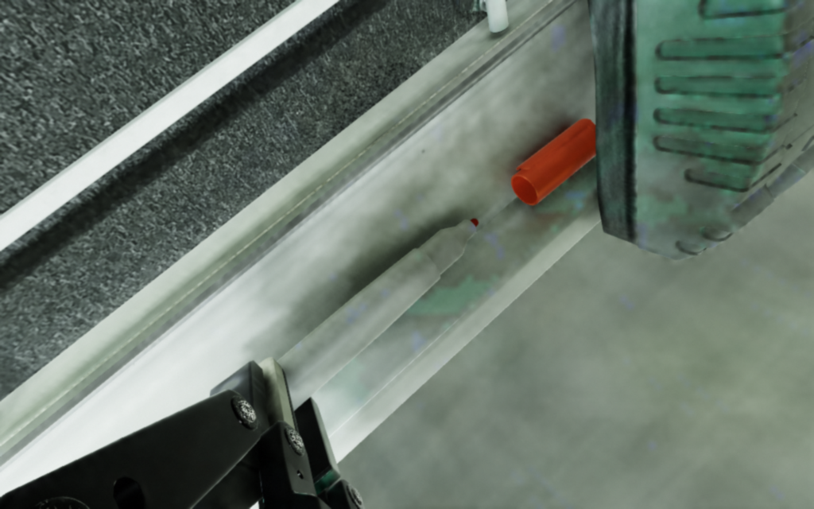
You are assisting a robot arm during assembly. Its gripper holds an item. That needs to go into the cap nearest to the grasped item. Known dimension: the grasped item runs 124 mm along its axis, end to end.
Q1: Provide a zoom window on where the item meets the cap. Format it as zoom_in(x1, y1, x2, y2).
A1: zoom_in(430, 120, 600, 290)
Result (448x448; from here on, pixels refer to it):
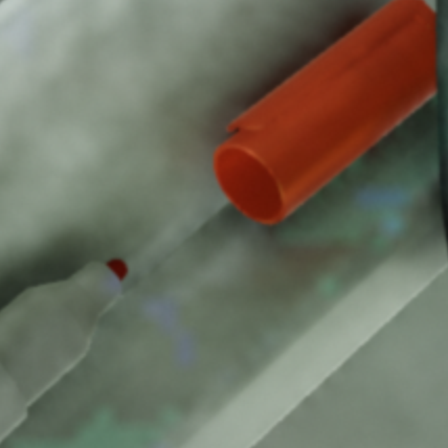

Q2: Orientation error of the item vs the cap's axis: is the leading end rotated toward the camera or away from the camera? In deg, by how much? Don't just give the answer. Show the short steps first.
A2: If it were straight, the item would be seen about 67° from end-on
It's seen about 61° from end-on
Its back end leans 67 - 61 = 6° toward the camera, so its leading end points away from the camera
Answer: away, 6 degrees

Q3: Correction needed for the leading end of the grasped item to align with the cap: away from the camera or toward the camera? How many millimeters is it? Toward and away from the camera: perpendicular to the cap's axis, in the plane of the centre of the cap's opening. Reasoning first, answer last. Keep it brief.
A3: Leading end at (123, 263), cap at (248, 184)
Gap along the axis ≈ 25.0 mm
Pushed straight in, it lands at (234, 177)
Its miss has a component of 7.2 px away from the camera
Scale that way ≈ 3.24 px/mm
Offset = 7.2 / 3.24 = 2.2 mm
Answer: toward, 2.2 mm

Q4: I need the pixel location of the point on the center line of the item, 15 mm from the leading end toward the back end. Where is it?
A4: (59, 319)

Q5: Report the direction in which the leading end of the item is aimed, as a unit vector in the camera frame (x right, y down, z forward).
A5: [0.73, -0.61, 0.31]

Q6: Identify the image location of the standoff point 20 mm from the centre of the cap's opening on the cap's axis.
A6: (159, 254)

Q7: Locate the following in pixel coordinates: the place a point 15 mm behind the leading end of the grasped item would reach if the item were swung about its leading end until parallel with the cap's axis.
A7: (53, 318)

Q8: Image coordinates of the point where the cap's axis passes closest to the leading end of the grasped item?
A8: (136, 272)

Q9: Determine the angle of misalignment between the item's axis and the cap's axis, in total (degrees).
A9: 7 degrees

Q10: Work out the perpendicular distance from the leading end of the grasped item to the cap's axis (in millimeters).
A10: 3.2 mm
